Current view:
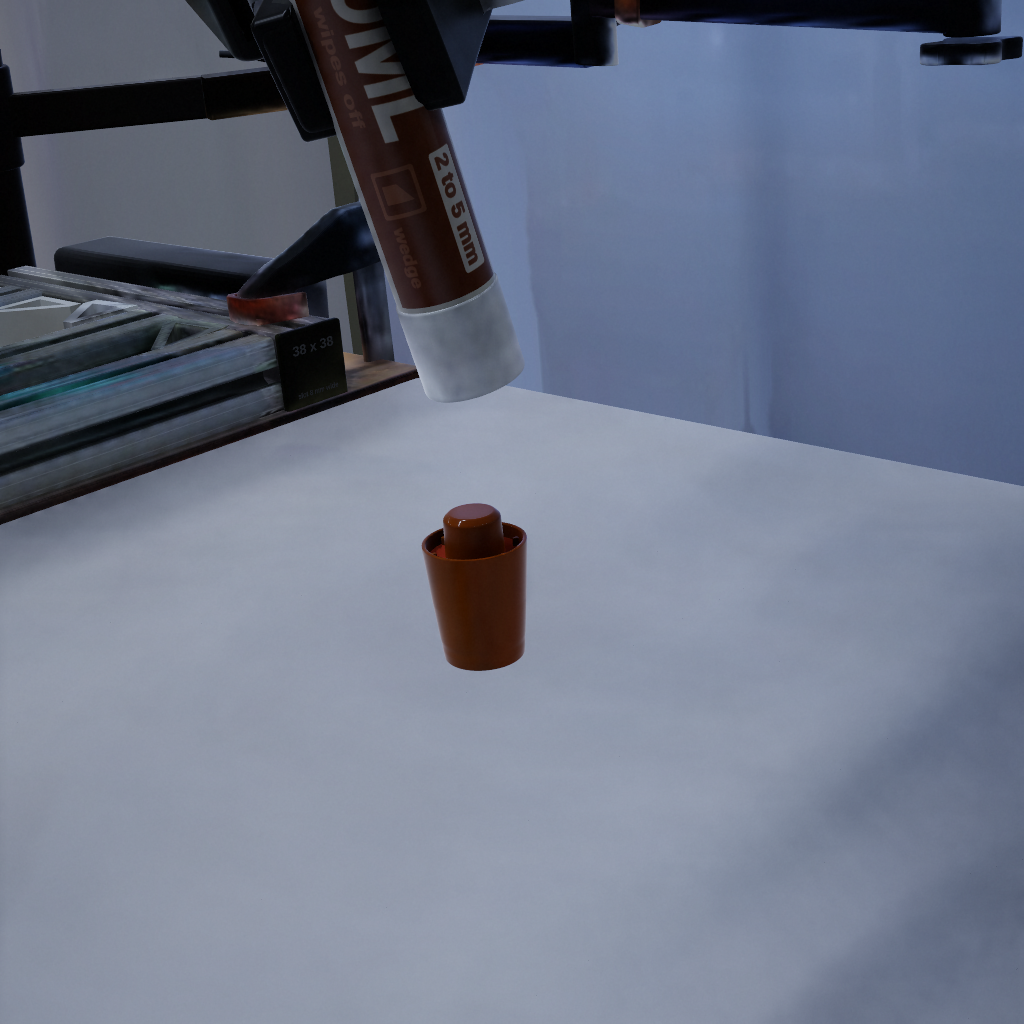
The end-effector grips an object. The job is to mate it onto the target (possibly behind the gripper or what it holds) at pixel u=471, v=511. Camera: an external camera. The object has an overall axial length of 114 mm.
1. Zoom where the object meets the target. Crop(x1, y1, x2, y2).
crop(250, 210, 700, 660)
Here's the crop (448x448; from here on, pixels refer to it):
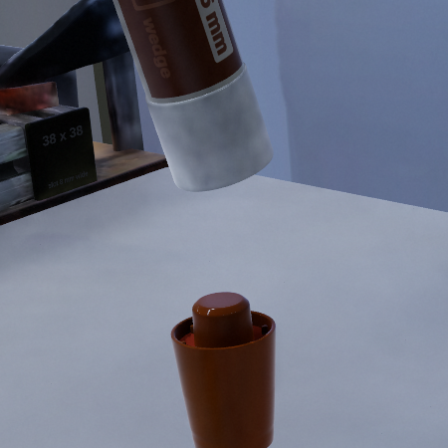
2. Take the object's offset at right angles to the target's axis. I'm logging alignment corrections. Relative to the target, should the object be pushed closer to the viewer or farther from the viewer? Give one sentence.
It should be pushed closer to the viewer.
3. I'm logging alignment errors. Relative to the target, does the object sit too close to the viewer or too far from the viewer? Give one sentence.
It sits too far from the viewer.
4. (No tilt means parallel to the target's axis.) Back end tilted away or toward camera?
toward
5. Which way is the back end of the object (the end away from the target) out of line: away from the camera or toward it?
Toward it
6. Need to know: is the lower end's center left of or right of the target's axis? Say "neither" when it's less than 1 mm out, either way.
Right
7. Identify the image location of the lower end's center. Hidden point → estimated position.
[224, 168]
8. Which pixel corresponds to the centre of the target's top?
[220, 299]
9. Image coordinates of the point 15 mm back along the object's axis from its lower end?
[198, 89]
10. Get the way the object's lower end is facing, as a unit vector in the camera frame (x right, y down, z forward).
[0.29, 0.85, 0.44]
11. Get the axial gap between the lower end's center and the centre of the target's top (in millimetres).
23.7
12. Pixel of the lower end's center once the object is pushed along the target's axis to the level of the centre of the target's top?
[236, 295]
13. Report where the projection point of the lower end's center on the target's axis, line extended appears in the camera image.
[207, 171]
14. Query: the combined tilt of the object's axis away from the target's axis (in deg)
14
